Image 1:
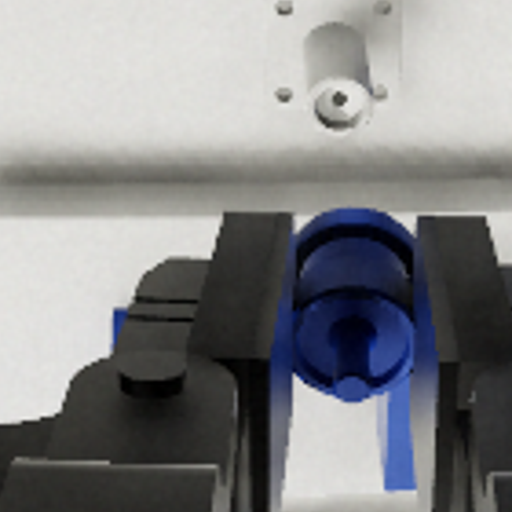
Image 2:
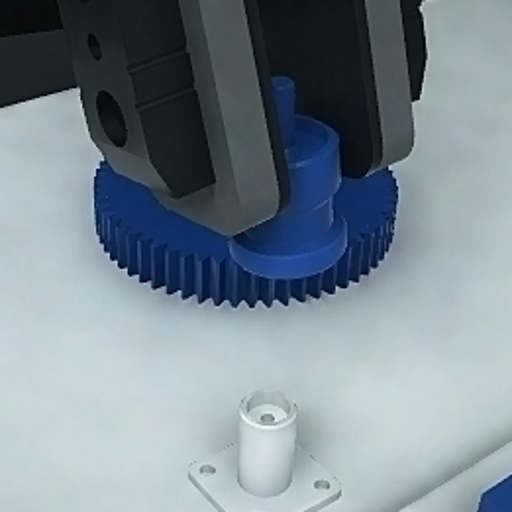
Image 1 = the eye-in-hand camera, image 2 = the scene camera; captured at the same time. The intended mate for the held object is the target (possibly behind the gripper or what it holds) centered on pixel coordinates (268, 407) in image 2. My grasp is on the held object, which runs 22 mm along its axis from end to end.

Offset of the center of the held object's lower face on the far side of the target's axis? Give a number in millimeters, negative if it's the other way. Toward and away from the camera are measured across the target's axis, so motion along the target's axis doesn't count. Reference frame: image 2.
-2
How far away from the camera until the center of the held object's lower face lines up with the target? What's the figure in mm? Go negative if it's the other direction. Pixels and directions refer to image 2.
2
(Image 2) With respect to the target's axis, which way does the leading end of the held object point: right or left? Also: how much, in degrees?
6° right
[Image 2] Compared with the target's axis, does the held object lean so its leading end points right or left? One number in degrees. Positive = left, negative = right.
-6
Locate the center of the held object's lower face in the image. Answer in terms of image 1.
(353, 264)
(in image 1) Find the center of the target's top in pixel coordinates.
(340, 107)
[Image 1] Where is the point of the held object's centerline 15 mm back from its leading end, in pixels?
(352, 345)
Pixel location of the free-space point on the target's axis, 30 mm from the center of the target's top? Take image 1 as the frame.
(357, 250)
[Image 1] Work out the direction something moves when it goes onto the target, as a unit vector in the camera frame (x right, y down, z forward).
[-0.08, -0.44, 0.90]
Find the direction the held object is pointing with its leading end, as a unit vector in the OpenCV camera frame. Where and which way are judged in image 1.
[0.00, -0.38, 0.93]
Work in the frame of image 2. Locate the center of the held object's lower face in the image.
(288, 247)
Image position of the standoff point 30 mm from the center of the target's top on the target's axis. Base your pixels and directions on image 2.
(277, 230)
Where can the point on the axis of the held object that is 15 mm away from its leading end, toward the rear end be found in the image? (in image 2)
(281, 139)
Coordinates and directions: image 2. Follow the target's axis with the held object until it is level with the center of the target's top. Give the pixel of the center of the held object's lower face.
(277, 418)
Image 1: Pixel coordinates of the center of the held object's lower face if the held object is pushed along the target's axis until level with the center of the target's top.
(337, 126)
